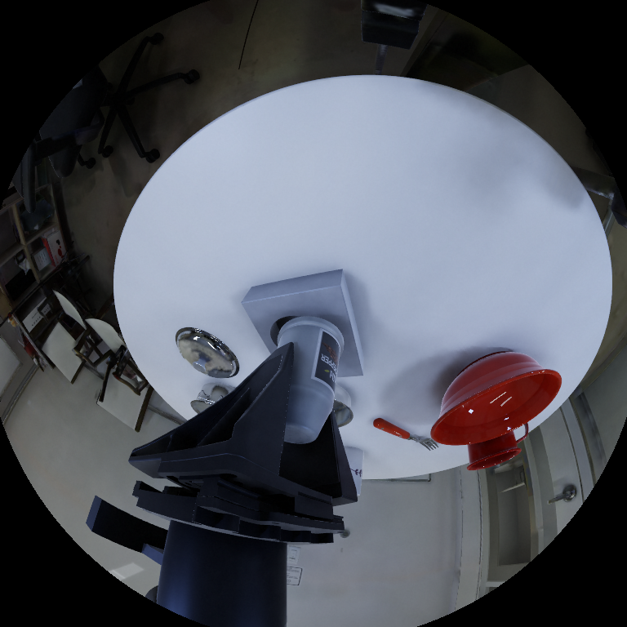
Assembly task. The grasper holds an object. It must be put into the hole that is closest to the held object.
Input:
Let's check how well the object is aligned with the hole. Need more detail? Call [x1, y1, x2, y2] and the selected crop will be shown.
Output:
[190, 240, 450, 500]
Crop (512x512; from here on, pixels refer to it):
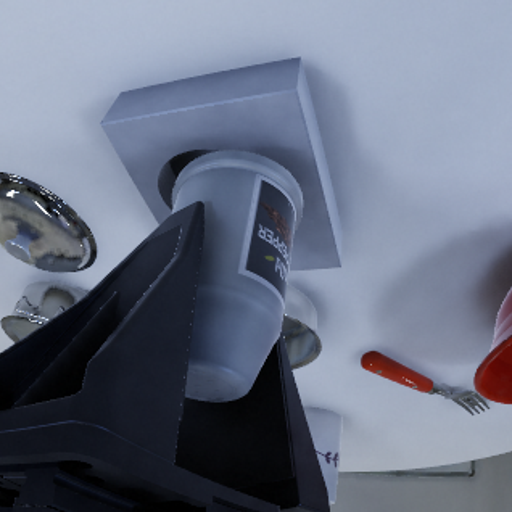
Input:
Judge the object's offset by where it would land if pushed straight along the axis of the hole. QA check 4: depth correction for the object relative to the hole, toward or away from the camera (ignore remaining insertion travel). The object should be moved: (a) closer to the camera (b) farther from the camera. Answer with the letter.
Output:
b
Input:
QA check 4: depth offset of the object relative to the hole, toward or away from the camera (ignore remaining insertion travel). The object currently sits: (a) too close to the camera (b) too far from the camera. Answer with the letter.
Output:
a
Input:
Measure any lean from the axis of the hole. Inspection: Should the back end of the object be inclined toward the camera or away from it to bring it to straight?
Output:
The back end should be inclined 4° away from the camera.
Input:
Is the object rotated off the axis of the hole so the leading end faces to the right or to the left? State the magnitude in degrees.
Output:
0°
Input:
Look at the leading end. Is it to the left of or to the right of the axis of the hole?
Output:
Right
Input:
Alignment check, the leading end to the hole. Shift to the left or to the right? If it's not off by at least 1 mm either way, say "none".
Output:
Left
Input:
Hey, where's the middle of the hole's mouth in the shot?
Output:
(214, 193)
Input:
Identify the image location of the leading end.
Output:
(237, 199)
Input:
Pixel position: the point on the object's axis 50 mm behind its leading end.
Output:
(211, 316)
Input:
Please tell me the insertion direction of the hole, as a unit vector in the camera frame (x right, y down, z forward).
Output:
[0.16, -0.63, 0.76]
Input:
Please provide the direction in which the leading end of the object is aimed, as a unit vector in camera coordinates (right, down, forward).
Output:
[0.14, -0.58, 0.80]
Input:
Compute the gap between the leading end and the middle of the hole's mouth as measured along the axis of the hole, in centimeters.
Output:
1.47 cm
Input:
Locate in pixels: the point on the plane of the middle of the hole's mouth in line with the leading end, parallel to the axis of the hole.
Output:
(244, 171)
